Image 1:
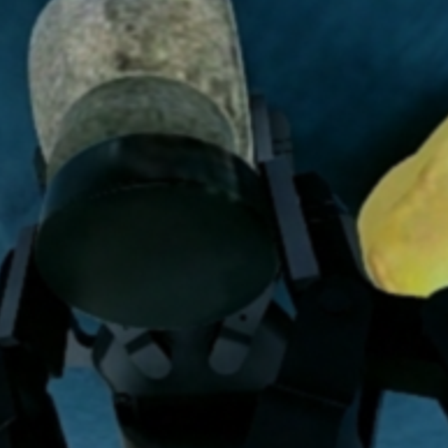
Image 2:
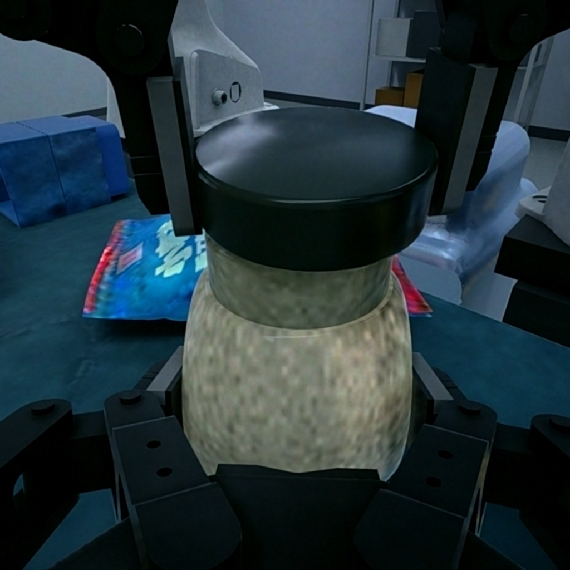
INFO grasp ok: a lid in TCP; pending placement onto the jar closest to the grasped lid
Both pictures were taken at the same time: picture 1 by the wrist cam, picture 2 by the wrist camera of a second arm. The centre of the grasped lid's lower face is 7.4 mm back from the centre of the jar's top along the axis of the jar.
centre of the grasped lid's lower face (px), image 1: (154, 215)
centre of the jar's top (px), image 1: (141, 189)
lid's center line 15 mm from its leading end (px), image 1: (154, 259)
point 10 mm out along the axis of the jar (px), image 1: (140, 212)
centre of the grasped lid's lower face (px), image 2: (311, 207)
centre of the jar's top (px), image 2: (299, 225)
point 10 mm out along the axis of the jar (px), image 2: (300, 192)
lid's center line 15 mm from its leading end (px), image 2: (312, 154)
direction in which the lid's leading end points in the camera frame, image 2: [0.01, 0.78, 0.63]
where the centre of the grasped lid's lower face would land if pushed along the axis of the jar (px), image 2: (310, 231)
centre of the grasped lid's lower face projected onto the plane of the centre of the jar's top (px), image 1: (155, 197)

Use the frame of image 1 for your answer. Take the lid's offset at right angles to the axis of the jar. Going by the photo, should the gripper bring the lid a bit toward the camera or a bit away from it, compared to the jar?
A bit toward the camera, 2.9 mm.

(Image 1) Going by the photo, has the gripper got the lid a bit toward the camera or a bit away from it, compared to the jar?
A bit away from the camera, 2.9 mm.

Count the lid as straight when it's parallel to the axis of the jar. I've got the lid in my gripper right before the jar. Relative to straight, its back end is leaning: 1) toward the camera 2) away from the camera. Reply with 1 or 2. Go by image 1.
2

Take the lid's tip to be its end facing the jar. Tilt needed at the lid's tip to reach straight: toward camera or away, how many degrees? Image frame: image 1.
Away, 6°

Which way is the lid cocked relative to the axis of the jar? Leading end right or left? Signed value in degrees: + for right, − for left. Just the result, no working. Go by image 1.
-1

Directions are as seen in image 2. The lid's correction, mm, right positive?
-3.1 mm

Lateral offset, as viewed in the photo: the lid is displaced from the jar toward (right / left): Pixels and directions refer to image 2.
Right
